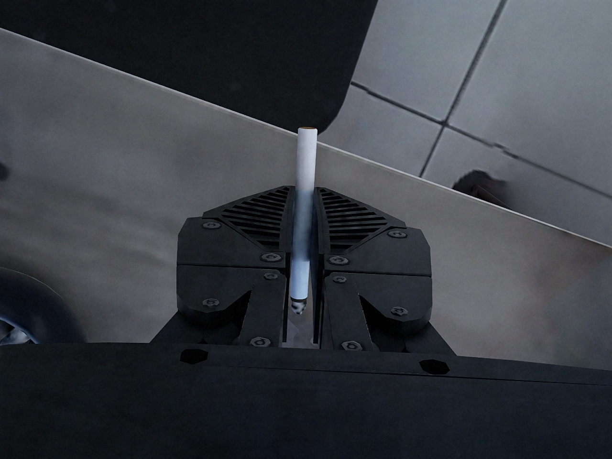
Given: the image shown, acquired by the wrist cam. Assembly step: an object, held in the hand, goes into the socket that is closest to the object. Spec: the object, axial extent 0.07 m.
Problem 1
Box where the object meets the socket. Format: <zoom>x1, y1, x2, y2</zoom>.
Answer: <zoom>210, 240, 350, 380</zoom>
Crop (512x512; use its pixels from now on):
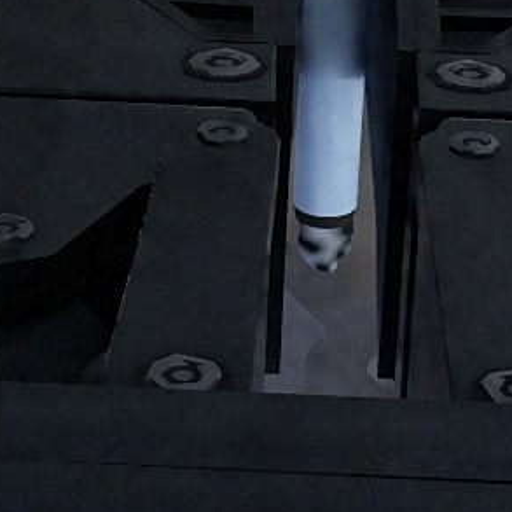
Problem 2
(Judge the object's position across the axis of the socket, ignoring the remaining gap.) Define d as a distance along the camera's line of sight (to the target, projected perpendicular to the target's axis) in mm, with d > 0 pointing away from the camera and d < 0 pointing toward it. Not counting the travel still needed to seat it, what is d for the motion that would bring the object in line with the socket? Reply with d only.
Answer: -11.7
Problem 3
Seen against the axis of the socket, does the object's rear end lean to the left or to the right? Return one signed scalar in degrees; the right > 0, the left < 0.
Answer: 0
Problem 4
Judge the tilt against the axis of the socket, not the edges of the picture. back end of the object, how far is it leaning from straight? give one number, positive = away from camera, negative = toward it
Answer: -4°
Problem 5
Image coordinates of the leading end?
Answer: (321, 267)
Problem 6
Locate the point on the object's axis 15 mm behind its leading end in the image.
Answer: (328, 134)
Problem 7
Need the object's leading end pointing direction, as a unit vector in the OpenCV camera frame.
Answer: [-0.05, 0.95, 0.31]
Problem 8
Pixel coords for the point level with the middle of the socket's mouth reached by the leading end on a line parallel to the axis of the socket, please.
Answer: (319, 313)
